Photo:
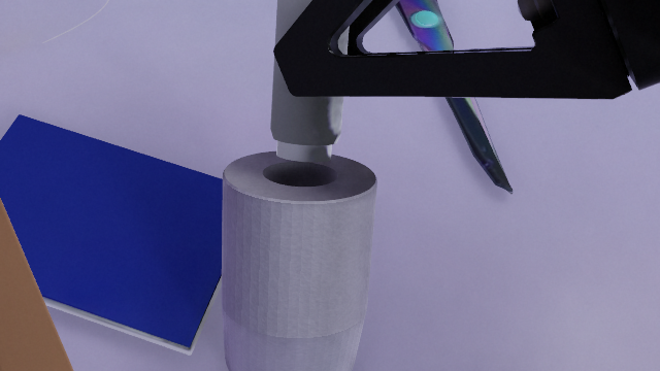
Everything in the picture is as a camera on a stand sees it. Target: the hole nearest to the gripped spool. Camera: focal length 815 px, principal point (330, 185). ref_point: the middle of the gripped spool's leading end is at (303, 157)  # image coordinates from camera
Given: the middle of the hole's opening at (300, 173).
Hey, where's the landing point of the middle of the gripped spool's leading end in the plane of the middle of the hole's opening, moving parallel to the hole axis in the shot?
(302, 174)
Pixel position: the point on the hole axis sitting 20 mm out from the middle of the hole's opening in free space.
(303, 100)
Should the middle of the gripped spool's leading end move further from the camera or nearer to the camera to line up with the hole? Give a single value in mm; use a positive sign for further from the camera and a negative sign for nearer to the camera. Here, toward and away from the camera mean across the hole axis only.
+0.4
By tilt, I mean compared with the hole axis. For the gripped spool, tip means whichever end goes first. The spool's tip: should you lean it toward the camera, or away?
away
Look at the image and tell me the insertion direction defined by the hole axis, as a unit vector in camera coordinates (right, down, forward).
[-0.06, 0.94, 0.34]
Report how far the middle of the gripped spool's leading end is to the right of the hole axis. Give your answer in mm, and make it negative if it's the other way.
+0.7
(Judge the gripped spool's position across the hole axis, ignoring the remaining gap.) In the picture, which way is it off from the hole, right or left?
right
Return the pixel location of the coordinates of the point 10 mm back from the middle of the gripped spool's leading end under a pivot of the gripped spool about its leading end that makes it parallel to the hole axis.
(305, 120)
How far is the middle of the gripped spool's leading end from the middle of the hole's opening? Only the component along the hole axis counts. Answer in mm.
4.8 mm
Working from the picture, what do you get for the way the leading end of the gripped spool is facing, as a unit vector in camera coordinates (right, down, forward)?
[-0.07, 0.97, 0.22]
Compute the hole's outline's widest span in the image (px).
76 px
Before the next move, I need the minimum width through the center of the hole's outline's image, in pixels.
25 px
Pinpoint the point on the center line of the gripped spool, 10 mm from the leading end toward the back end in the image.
(306, 119)
